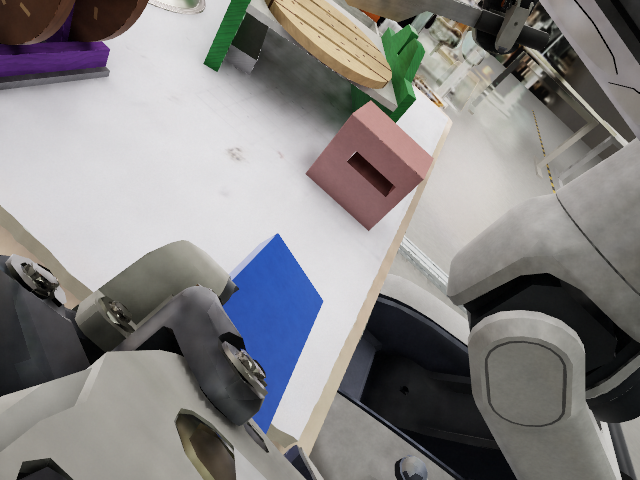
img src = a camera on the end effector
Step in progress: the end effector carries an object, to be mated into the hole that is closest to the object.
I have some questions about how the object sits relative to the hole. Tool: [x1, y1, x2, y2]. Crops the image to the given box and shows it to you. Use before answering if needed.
[120, 110, 490, 480]
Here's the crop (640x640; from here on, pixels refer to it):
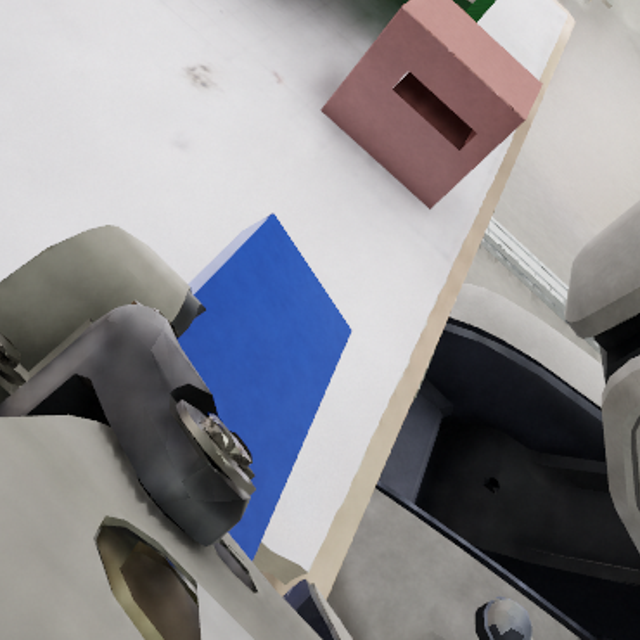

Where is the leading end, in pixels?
(297, 281)

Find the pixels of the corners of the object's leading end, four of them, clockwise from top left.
(242, 230), (273, 212), (352, 330), (320, 346)

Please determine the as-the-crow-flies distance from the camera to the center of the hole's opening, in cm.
38.2 cm

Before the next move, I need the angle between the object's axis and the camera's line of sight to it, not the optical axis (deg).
29.8

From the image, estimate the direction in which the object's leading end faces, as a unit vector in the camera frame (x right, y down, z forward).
[0.22, -0.34, 0.92]

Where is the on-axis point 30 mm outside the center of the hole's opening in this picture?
(418, 131)

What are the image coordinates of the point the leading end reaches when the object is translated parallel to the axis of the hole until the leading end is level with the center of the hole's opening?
(434, 110)

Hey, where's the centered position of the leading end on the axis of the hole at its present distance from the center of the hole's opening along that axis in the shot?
(298, 282)

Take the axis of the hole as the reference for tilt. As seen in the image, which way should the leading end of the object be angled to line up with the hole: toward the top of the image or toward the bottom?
top

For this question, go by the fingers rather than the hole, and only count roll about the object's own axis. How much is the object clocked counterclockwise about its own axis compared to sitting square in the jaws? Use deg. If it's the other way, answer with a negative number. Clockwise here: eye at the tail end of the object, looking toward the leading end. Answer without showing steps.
-8.7

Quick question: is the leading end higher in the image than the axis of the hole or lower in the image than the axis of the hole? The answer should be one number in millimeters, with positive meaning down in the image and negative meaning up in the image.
-0.4

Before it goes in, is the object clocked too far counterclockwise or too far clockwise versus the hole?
clockwise
